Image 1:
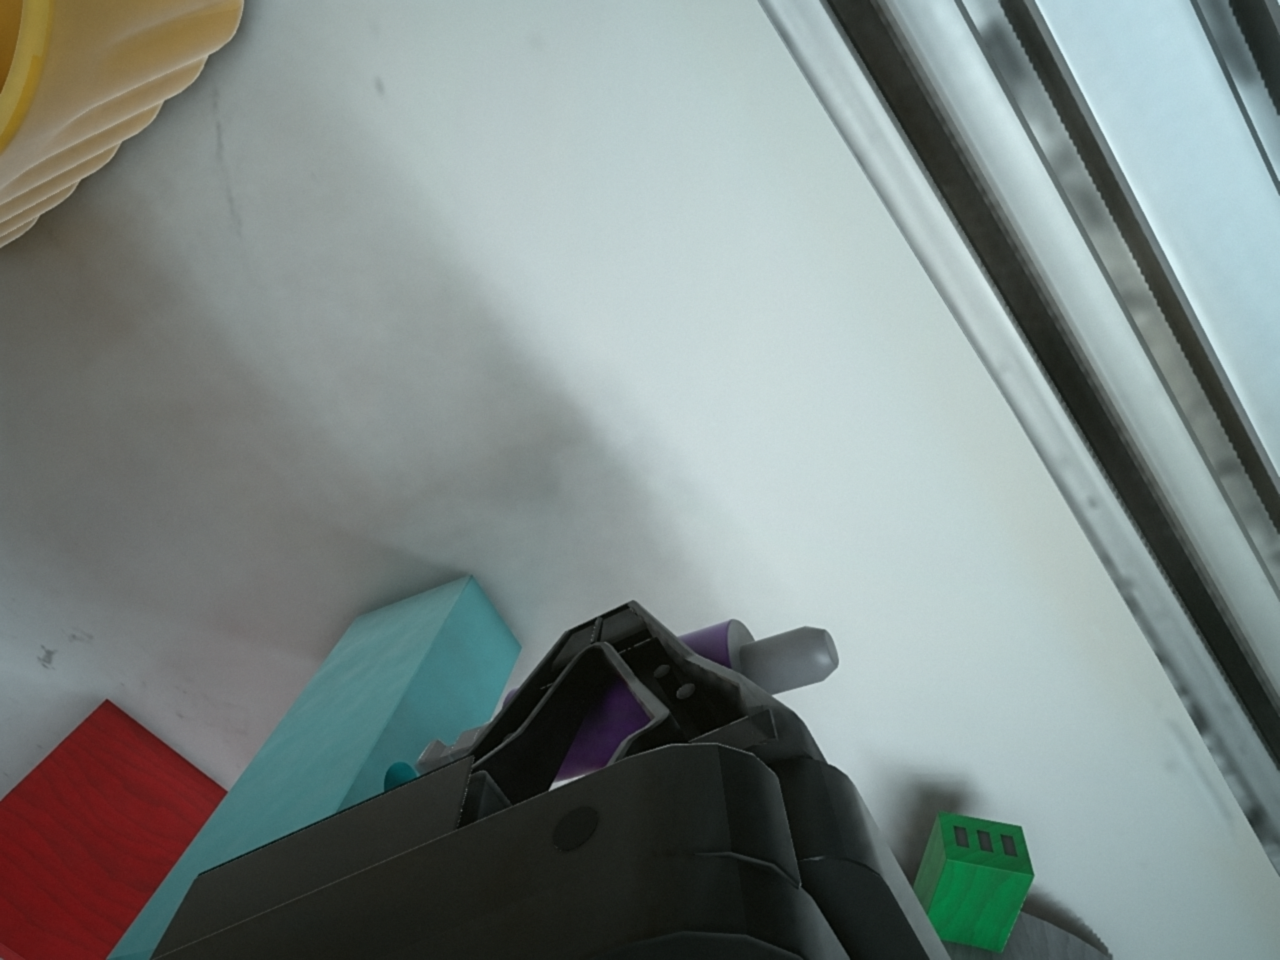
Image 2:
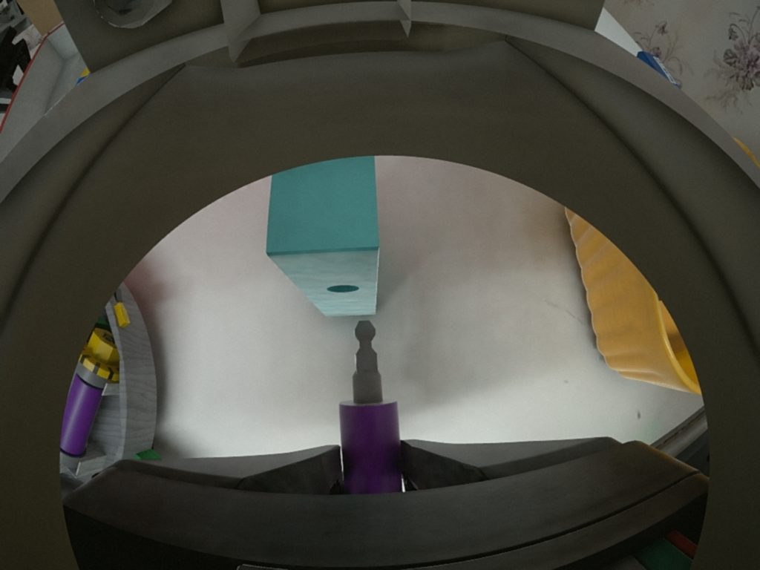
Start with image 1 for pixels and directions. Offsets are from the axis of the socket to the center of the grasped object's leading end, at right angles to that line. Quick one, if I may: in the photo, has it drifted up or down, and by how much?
Up, 3.0 mm
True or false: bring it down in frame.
True
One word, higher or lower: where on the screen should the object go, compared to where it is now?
lower
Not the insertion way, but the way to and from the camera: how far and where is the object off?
6.7 mm too close to the camera
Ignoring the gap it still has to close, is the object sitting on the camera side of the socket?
Yes
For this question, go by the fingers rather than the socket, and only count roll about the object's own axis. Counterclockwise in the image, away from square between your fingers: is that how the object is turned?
No
